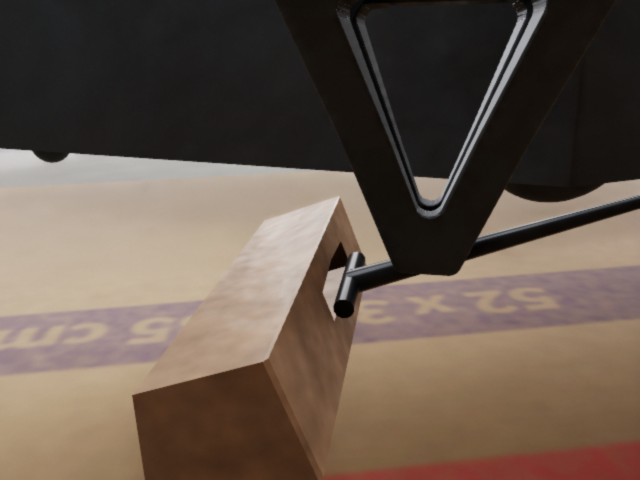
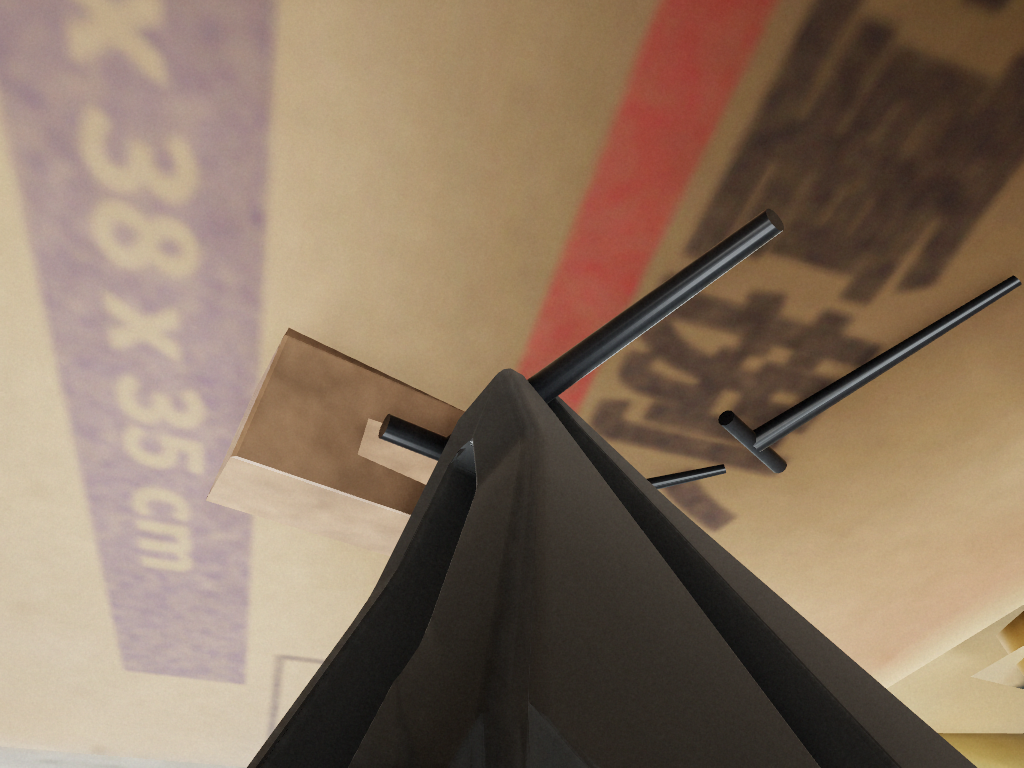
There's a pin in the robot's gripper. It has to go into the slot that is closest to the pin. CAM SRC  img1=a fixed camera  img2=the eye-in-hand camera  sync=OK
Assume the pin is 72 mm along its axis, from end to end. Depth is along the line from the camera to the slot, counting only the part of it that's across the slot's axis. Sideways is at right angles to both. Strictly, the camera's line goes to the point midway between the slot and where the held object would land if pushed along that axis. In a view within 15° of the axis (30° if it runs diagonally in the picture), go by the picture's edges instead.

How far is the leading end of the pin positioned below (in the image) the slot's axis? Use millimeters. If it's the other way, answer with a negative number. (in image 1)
2.0
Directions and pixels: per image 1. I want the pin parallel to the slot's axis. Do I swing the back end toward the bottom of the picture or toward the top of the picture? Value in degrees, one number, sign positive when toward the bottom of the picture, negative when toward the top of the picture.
-0.3
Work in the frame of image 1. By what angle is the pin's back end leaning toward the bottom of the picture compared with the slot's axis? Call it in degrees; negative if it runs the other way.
0.3
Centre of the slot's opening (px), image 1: [337, 277]
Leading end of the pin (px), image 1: [341, 284]
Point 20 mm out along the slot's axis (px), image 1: [415, 254]
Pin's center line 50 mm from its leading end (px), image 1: [549, 226]
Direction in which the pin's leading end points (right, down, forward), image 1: [-0.92, 0.28, 0.27]
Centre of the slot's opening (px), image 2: [440, 465]
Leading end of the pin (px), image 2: [446, 457]
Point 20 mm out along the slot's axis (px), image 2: [495, 426]
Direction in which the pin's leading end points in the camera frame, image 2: [-0.54, 0.42, 0.73]
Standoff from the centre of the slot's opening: 0.4 mm
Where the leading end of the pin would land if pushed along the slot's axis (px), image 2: [445, 458]
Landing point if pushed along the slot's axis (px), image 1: [340, 285]
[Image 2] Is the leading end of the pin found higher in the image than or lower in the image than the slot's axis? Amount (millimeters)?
Higher, 0.6 mm
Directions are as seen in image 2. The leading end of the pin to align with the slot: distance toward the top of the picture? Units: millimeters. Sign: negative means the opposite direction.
-0.6
